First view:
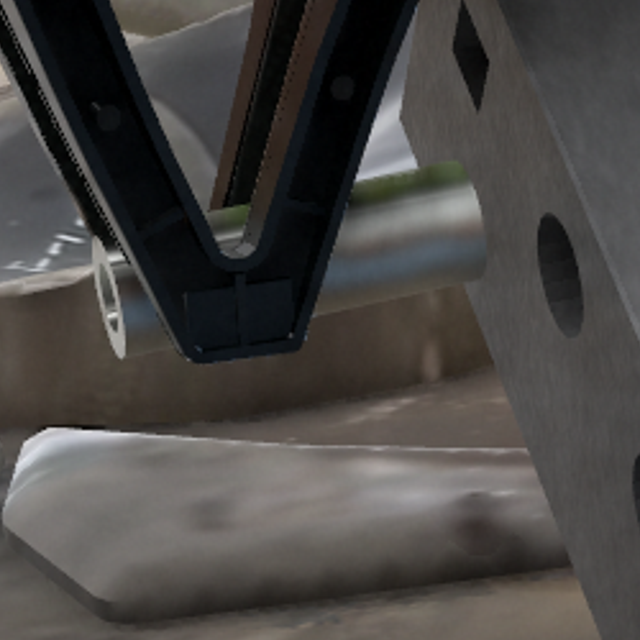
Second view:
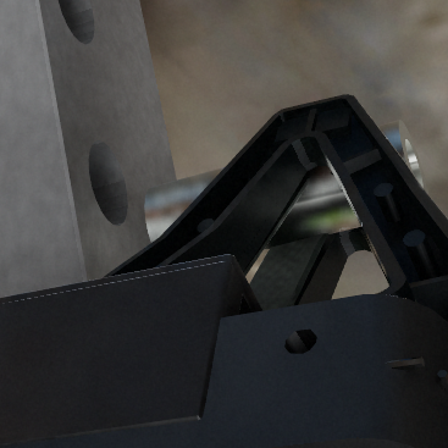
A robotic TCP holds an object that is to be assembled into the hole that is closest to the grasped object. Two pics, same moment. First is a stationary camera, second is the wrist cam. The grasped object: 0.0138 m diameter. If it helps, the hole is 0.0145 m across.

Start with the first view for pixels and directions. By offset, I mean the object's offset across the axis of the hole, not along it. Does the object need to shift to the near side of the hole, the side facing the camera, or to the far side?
near
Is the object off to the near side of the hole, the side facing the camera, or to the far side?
far
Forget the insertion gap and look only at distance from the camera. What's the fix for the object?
Move it toward the camera.
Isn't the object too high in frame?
Yes
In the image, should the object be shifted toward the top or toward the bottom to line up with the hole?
Toward the bottom
